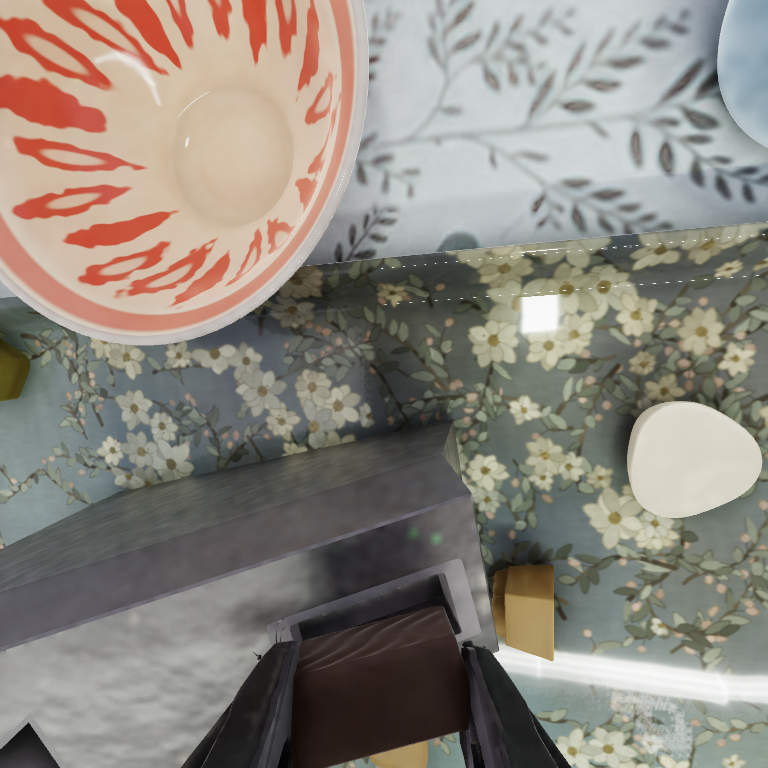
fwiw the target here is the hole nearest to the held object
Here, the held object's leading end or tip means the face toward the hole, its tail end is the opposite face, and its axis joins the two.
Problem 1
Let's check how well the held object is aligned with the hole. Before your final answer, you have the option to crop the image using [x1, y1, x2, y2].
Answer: [170, 418, 520, 768]
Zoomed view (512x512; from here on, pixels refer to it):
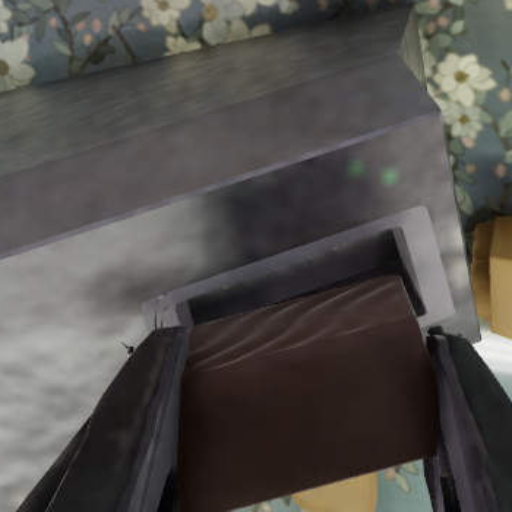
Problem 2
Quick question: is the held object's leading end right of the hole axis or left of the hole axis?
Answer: Left
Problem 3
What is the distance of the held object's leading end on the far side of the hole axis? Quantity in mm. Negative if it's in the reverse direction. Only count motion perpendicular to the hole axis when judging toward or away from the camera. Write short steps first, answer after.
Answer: Leading end at (307, 347), hole at (303, 310)
Gap along the axis ≈ 5.2 mm
Pushed straight in, it lands at (300, 320)
Its miss has a component of 8.1 px away from the camera
Scale that way ≈ 4.91 px/mm
Offset = 8.1 / 4.91 = 1.6 mm
Answer: 1.6
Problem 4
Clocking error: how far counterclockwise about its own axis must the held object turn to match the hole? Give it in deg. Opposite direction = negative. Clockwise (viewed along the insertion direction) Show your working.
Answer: Across its leading end, its midline runs from (198, 376) to (415, 319)
Matched to the hole, that would run from (198, 379) to (414, 315)
So it's rolled about 2° clockwise
Answer: 2
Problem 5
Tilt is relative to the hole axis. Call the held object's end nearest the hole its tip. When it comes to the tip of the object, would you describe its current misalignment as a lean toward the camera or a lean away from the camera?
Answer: Away
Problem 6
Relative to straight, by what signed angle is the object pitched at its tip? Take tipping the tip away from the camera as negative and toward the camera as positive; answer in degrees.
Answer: -29°
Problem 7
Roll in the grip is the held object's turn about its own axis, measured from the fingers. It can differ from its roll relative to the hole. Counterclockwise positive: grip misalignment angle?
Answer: +16°
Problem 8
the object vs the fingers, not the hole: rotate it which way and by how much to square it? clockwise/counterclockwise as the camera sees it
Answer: clockwise, 16°
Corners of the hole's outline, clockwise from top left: (167, 306), (408, 222), (427, 314), (202, 397)
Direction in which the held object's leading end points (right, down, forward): [0.00, 0.16, 0.99]
